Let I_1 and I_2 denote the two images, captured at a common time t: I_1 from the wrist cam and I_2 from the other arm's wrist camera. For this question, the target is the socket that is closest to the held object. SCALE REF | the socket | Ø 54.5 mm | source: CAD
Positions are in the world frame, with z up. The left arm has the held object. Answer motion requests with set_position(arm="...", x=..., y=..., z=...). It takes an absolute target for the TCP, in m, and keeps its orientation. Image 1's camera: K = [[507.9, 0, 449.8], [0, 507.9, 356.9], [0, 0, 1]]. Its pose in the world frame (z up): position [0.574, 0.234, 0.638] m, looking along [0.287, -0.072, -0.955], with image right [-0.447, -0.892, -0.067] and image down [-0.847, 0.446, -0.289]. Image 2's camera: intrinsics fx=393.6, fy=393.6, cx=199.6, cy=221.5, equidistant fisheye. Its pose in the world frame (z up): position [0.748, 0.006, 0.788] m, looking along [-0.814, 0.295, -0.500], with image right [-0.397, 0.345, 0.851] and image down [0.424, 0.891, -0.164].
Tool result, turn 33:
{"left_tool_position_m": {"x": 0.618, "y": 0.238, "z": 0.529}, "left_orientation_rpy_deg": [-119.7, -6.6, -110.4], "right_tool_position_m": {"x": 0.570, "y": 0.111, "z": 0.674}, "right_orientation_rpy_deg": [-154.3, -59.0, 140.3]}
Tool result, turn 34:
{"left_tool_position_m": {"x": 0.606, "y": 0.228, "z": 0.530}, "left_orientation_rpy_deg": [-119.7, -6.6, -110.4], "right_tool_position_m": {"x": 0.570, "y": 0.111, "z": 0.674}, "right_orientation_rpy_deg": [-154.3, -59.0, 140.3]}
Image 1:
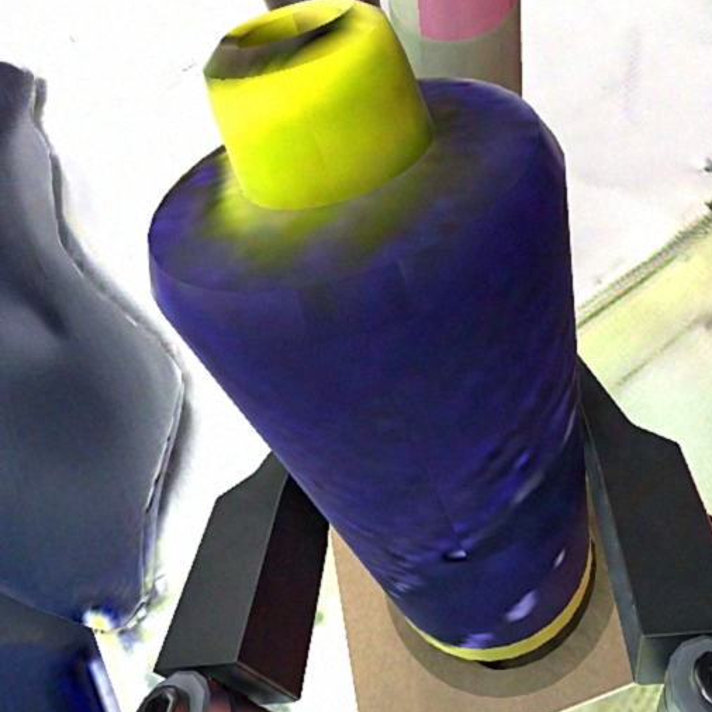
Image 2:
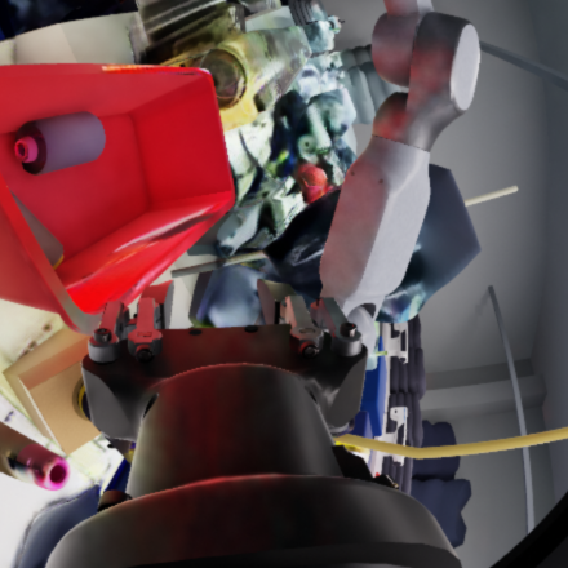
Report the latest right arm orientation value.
[-154.3, -59.0, 140.3]
